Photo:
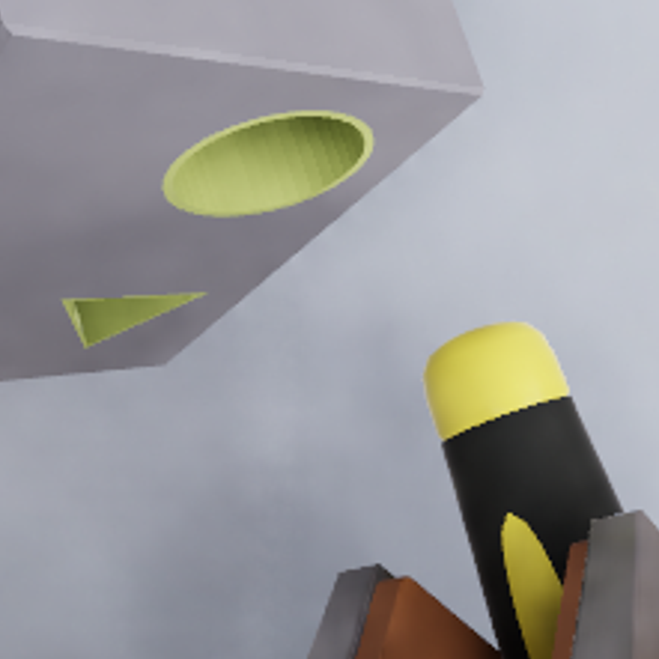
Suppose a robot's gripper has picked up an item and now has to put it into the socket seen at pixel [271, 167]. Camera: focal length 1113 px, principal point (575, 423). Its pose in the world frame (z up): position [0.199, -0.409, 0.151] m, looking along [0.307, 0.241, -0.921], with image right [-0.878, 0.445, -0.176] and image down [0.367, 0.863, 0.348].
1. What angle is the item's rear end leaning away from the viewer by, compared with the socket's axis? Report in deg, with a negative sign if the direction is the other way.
+3.6

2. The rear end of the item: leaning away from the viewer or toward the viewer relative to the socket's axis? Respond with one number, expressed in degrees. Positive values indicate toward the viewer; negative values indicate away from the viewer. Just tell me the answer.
-3.6

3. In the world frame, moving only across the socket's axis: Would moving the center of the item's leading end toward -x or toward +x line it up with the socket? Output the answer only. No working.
+x

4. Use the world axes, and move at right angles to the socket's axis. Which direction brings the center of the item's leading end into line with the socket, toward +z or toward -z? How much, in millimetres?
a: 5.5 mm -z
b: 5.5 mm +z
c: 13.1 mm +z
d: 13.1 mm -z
c

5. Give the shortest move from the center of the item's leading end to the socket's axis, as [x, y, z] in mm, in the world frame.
[7.5, -5.5, 13.1]

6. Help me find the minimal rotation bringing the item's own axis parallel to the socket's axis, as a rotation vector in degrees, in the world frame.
[4, 0, 1]

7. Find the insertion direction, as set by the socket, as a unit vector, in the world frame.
[0.00, -0.92, -0.39]

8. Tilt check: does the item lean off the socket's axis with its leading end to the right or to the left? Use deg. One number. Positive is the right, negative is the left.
-0.7

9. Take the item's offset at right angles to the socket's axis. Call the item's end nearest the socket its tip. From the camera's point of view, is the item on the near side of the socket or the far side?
The far side.

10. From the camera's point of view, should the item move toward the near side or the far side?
Toward the near side.

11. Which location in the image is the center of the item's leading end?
(474, 332)

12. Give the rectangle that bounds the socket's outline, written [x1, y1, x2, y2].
[173, 116, 364, 212]

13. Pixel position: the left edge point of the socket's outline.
(176, 196)

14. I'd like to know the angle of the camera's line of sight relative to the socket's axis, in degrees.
65.5

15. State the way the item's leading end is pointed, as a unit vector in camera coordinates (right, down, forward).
[-0.35, -0.93, 0.07]

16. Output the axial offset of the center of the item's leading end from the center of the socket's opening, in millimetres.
18.1

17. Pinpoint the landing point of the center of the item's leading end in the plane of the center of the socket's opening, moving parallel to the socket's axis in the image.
(414, 166)
